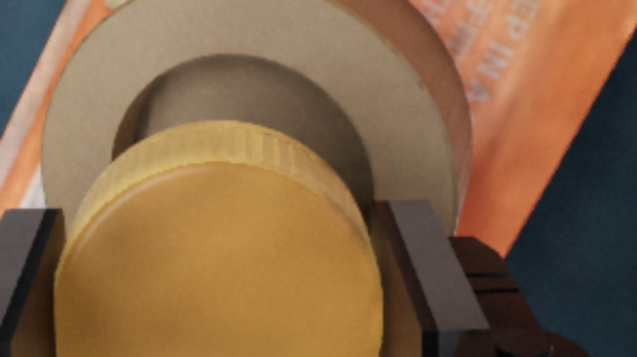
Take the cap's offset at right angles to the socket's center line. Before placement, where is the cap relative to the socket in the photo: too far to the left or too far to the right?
It's too far to the right.
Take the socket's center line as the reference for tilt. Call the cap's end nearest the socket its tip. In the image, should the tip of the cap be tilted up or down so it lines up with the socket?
up
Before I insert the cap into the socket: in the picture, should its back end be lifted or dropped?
Dropped
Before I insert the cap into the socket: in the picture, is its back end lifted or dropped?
Lifted
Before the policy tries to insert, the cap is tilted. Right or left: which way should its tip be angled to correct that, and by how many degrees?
Right, 16 degrees
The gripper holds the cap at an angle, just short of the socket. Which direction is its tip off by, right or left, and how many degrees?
Left, 16 degrees
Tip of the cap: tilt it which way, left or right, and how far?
16° to the right
